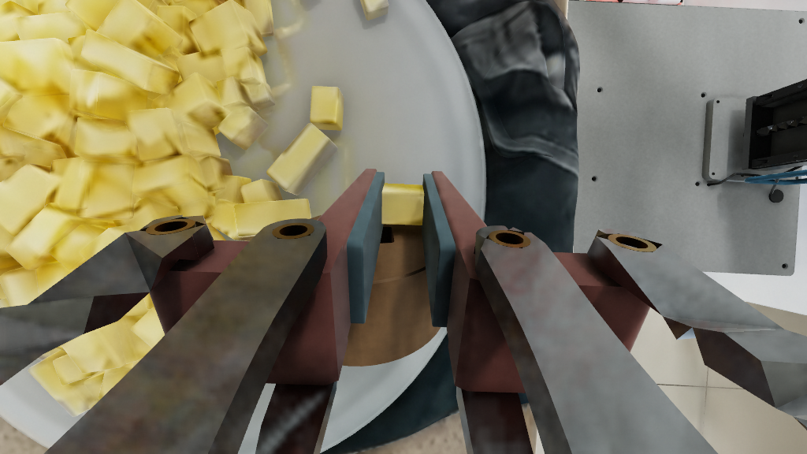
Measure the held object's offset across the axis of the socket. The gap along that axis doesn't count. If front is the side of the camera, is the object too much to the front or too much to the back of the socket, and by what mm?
Too much to the back, 2 mm.
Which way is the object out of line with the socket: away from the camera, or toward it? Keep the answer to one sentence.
It is out of line away from the camera.
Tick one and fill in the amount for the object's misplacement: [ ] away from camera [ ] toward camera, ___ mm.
Away from camera, 2 mm
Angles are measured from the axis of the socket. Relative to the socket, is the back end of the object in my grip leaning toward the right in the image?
Yes
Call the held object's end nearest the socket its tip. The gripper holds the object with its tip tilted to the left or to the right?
The tip is tilted to the left.
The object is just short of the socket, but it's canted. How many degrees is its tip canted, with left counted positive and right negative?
+5°
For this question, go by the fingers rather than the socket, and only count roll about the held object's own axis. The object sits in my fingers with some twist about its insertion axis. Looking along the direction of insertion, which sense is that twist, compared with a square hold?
Counterclockwise
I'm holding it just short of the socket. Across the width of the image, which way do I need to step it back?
To the left.
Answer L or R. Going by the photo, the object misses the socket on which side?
R
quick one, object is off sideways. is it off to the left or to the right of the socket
to the right
